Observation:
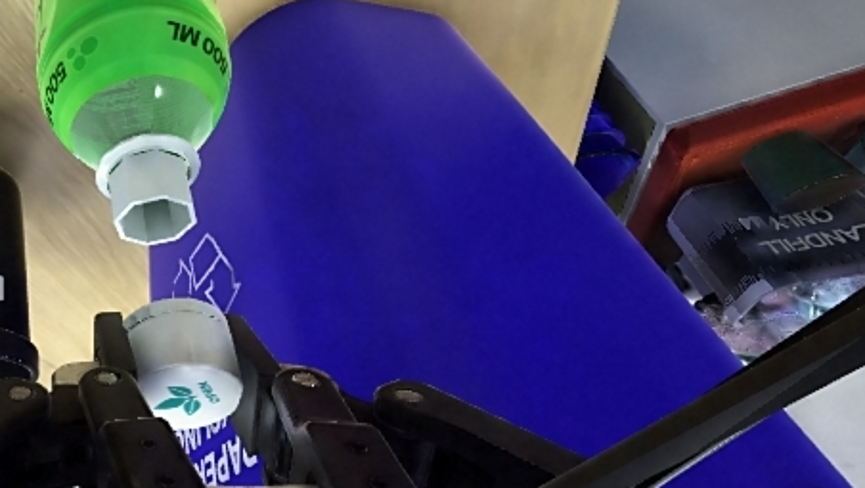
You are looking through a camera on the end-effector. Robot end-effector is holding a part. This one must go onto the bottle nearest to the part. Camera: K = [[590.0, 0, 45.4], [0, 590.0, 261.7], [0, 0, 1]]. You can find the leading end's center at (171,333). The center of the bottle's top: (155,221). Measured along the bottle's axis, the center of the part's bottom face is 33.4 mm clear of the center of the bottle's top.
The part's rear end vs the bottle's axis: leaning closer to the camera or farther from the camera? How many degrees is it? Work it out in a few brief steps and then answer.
If it were straight, the part would be seen about 65° from end-on
It's seen about 52° from end-on
Its rear end leans 65 - 52 = 13° closer to the camera, so its leading end points farther from the camera
Answer: 13° closer
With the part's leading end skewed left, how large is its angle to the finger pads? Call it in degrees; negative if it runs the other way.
0
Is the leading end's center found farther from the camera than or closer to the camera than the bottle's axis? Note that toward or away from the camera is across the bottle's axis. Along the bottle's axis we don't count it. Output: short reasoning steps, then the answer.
Leading end at (171,333), bottle at (155,221)
Gap along the axis ≈ 33.4 mm
Pushed straight on, it lands at (155,233)
Its miss has a component of 11.4 px farther from the camera
Scale that way ≈ 1.94 px/mm
Offset = 11.4 / 1.94 = 5.9 mm
Answer: Farther
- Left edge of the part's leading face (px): (117,341)
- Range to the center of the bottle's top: 17.6 cm
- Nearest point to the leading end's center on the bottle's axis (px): (171,324)
